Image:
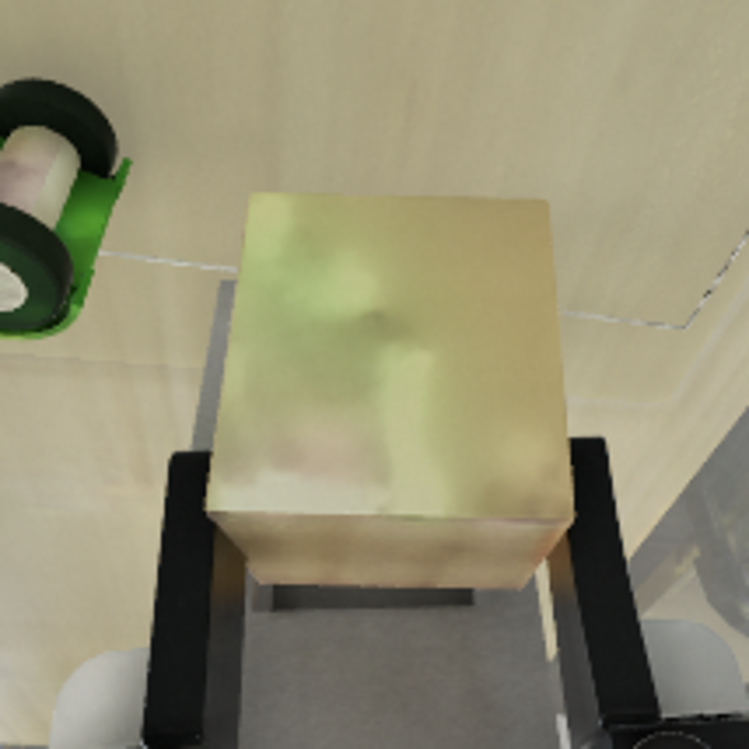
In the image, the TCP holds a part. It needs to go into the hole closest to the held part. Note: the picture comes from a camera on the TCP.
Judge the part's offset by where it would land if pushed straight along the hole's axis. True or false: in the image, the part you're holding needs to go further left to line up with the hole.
True
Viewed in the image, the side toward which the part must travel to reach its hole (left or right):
Left
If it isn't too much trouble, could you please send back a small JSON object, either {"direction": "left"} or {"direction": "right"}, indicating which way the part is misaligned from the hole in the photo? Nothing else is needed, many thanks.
{"direction": "right"}
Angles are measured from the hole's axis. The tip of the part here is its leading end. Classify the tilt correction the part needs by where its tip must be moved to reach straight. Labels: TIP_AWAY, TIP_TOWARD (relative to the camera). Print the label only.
TIP_TOWARD
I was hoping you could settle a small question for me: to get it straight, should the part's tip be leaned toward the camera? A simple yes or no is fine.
Yes
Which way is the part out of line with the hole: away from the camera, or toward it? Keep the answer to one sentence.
It is out of line toward the camera.
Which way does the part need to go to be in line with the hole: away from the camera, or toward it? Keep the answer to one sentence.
It needs to go away from the camera.
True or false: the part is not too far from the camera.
True
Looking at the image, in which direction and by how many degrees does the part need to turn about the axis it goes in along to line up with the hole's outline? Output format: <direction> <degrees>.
counterclockwise 3
